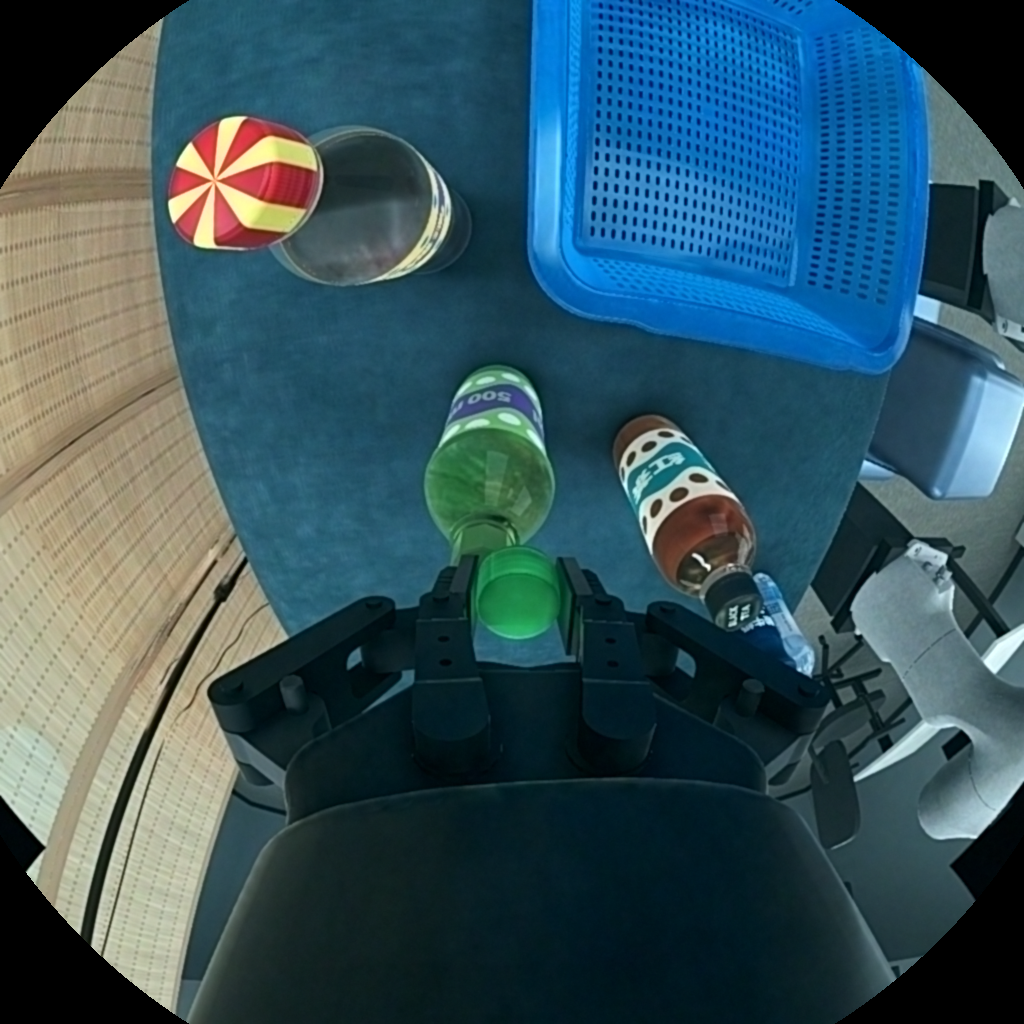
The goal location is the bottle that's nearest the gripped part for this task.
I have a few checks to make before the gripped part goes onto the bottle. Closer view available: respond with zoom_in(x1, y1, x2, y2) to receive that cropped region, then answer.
zoom_in(410, 470, 640, 700)
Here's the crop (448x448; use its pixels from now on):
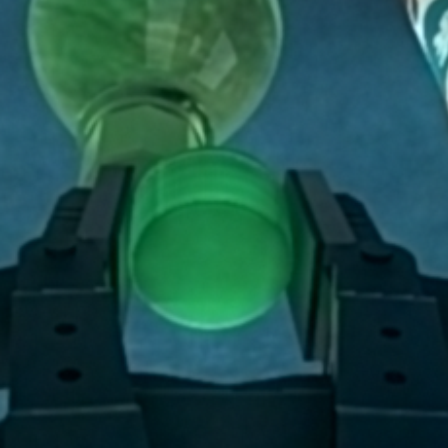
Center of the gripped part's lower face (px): (210, 214)
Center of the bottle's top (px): (140, 197)
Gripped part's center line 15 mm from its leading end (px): (211, 258)
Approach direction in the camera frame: [0.00, -0.56, 0.83]
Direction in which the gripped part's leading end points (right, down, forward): [0.00, -0.38, 0.93]
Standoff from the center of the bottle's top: 5 mm
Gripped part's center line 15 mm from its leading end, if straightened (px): (211, 271)
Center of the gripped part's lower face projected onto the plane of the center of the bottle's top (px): (210, 197)
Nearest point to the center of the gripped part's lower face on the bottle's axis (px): (138, 214)
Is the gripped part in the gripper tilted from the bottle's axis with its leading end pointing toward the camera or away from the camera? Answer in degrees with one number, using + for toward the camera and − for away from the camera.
-12
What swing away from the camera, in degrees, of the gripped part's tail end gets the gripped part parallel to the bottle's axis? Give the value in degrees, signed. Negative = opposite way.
12
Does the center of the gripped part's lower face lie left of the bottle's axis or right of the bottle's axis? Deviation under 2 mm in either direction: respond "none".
Right
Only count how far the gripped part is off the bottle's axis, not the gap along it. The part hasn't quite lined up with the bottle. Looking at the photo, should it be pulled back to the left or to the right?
It should be pulled back to the left.
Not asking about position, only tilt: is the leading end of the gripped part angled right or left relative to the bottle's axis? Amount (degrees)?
Right, 1 deg
